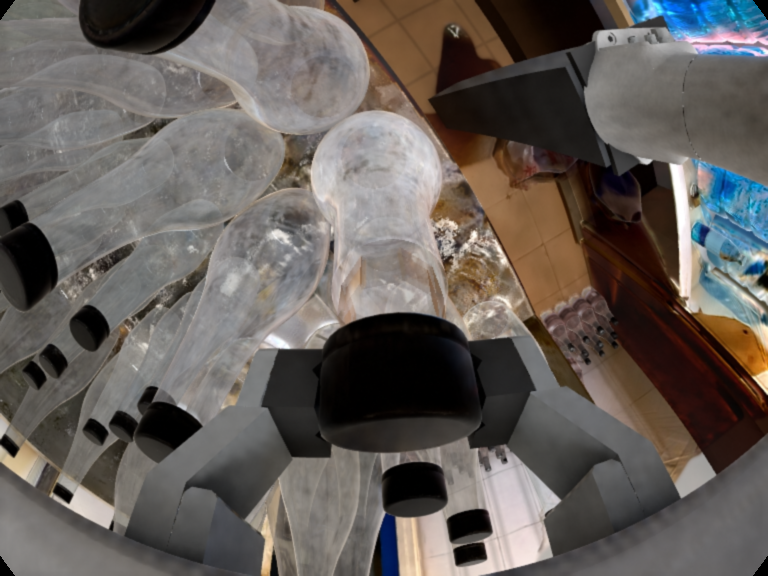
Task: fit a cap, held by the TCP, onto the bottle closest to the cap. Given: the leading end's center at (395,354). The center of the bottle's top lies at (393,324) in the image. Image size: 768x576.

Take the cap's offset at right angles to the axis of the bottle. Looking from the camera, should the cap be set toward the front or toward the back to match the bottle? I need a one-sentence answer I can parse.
It should be set toward the front.
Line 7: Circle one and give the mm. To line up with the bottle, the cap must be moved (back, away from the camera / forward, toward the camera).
Forward, toward the camera, 3.0 mm
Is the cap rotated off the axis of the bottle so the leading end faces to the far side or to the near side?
Near side
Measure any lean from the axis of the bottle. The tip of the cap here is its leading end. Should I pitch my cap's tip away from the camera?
Yes.
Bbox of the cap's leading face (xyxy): [322, 311, 467, 384]
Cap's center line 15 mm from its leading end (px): (400,424)
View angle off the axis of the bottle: 37 deg
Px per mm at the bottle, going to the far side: 3.7
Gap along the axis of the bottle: 6.6 mm
